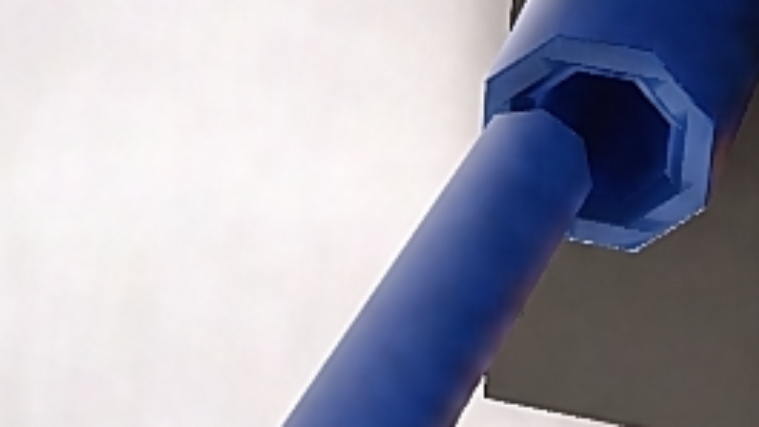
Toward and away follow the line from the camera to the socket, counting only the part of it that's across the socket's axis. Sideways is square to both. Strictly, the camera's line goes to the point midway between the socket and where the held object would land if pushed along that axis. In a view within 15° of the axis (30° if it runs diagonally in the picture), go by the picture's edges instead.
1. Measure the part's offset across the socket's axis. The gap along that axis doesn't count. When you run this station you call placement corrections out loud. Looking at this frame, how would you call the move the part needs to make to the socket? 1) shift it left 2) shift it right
2

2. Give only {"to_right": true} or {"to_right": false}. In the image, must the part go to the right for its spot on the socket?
{"to_right": true}

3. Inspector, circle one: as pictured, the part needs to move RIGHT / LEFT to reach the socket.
Right

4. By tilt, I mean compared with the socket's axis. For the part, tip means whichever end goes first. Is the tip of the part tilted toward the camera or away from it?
away

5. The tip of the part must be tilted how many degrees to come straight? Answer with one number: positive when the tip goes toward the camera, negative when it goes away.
+11°
